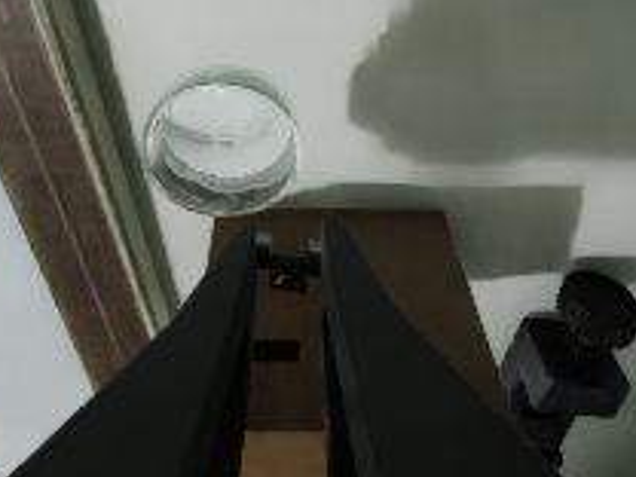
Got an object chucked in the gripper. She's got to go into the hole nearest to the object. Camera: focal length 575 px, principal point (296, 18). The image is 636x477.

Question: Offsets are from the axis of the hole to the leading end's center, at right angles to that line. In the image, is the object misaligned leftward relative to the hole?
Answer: No
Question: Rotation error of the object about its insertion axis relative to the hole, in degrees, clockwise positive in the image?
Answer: +10
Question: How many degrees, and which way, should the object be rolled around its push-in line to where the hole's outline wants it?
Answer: 10° counterclockwise.
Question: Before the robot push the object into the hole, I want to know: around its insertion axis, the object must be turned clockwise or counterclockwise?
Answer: Counterclockwise
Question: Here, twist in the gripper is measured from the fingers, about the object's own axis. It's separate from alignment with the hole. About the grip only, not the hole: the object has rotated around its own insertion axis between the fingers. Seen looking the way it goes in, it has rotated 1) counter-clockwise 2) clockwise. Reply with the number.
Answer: 2
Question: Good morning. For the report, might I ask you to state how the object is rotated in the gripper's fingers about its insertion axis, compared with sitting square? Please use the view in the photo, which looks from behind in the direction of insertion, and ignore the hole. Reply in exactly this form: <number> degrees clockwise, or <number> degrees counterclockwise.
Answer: 9 degrees clockwise
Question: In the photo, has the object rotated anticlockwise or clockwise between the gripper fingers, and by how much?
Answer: It has rotated 9° clockwise between the fingers.
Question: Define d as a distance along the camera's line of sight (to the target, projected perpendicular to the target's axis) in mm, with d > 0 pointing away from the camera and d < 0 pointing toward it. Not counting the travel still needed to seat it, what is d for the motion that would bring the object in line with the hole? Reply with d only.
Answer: 2
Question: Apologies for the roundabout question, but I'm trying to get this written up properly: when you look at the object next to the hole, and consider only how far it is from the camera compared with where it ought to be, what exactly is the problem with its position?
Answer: It's too close to the camera
